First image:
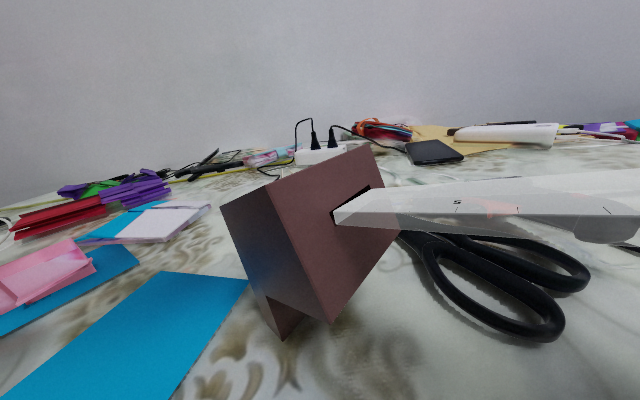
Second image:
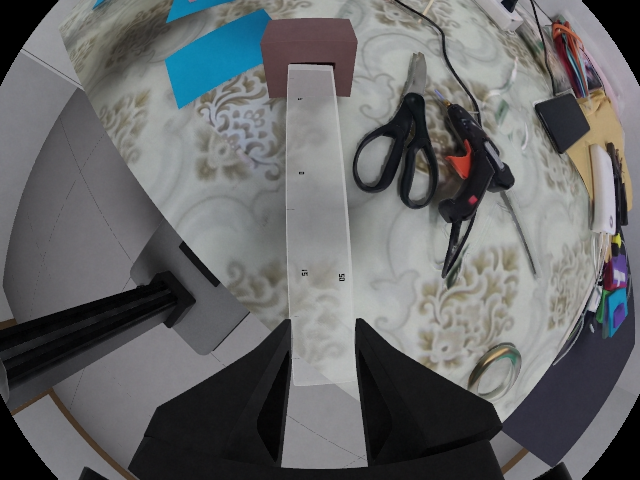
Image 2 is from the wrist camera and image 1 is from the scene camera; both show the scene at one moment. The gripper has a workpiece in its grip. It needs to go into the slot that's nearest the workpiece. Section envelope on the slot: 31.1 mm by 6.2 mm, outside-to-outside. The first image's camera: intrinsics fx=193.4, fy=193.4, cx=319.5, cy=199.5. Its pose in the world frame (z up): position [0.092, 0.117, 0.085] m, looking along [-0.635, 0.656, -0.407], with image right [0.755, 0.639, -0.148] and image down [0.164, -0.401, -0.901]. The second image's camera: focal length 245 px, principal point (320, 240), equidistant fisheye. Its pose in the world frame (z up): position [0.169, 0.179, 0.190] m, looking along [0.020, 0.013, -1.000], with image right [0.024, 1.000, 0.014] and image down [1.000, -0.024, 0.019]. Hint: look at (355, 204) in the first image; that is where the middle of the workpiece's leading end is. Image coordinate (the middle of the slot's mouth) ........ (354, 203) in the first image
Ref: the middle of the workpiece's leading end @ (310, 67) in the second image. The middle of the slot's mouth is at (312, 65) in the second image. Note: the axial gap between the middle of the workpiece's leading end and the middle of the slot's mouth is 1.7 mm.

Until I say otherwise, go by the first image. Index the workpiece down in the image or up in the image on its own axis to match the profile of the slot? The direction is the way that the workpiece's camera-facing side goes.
down
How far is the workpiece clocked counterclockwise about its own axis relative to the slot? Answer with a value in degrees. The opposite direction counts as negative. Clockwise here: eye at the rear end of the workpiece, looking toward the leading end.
-5
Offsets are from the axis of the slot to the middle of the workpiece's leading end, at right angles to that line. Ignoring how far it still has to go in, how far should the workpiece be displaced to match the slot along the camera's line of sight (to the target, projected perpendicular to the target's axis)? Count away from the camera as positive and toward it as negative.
+2 mm
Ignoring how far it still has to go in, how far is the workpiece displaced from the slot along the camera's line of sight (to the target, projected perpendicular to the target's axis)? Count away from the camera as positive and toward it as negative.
-2 mm
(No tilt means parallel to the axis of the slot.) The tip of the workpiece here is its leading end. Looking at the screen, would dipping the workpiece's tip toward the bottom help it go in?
Yes
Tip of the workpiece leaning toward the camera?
Yes
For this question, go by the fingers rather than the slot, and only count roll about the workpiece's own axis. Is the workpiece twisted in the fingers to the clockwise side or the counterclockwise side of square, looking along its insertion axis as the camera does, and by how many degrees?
the clockwise side, 7 degrees
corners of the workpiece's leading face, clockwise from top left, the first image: (331, 211), (371, 188), (373, 199), (334, 225)
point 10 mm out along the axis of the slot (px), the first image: (374, 199)
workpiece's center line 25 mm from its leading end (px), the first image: (421, 203)
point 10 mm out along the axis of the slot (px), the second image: (313, 72)
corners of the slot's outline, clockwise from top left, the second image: (290, 62), (335, 62), (335, 69), (290, 69)
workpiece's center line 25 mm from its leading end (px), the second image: (311, 90)
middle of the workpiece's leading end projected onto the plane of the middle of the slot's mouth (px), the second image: (310, 65)
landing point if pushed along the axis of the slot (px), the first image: (351, 205)
